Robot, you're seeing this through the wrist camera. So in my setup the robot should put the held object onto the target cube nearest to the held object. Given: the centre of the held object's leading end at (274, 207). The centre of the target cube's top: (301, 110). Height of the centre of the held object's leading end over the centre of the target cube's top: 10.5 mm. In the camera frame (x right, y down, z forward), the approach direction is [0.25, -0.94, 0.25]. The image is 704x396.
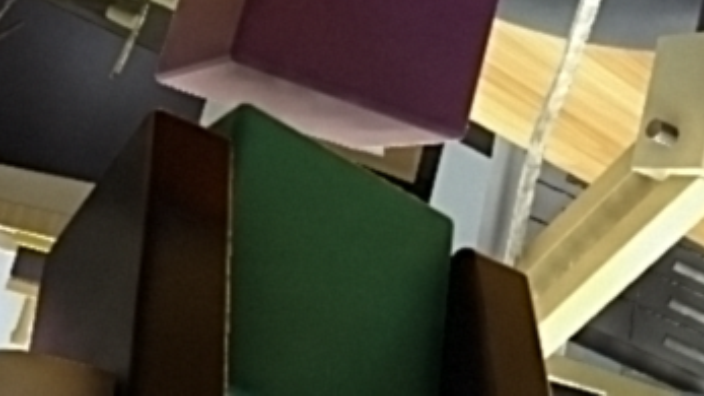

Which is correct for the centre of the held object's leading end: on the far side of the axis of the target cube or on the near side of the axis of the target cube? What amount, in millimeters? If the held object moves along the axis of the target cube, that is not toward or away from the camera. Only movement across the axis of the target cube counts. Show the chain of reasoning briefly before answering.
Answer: Leading end at (274, 207), target cube at (301, 110)
Gap along the axis ≈ 10.5 mm
Pushed straight on, it lands at (304, 103)
Its miss has a component of 7.7 px to the near side
Scale that way ≈ 1.73 px/mm
Offset = 7.7 / 1.73 = 4.5 mm
Answer: 4.5 mm to the near side

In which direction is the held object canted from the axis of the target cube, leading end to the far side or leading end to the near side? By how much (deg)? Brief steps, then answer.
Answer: If it were straight, the held object would be seen about 85° from end-on
It's seen about 59° from end-on
Its tail end leans 85 - 59 = 26° to the near side, so its leading end points to the far side
Answer: 26° to the far side

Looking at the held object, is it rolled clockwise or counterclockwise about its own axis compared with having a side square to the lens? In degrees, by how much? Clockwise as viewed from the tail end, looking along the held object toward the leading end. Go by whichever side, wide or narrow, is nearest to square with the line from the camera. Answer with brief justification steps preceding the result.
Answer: Across its leading end, its midline runs from (165, 149) to (374, 260)
Square to the camera, that would run from (144, 183) to (403, 231)
So it's rolled about 31° clockwise
Answer: 31° clockwise

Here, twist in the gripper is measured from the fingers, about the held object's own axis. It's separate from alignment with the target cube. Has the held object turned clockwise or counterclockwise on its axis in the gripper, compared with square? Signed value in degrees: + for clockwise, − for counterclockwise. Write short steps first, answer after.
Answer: Across its leading end, its midline runs from (165, 149) to (374, 260)
Square in the fingers, that would run from (157, 156) to (382, 255)
So it's rolled about 7° clockwise
Answer: 7

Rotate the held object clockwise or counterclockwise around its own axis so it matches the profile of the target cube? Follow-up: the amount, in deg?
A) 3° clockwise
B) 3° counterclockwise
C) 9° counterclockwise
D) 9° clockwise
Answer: C

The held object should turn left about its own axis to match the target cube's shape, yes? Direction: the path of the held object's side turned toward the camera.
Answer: yes

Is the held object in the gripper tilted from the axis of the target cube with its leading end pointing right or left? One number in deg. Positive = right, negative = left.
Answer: -4

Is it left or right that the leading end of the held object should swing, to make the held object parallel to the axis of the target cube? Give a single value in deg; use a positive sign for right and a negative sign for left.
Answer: 4
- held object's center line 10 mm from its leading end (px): (256, 300)
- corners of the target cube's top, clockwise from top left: (149, 80), (229, 58), (468, 144), (357, 151)
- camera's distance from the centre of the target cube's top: 13.3 cm
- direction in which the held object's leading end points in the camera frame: [0.10, -0.76, 0.64]
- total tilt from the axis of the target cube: 26°
